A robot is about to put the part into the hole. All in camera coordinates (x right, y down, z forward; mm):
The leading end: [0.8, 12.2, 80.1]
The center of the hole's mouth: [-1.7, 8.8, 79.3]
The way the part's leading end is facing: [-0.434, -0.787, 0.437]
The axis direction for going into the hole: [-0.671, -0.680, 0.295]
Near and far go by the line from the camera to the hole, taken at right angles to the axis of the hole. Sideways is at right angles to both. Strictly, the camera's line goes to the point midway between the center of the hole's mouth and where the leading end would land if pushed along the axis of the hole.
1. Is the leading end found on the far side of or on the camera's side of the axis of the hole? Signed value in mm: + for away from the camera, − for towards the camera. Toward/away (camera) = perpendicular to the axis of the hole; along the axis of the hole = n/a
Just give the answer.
2.1
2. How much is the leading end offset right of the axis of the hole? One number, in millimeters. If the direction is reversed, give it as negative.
-0.5
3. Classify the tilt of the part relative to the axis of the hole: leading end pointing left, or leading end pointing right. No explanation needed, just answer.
right
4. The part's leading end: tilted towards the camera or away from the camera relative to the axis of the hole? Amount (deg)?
away, 8°
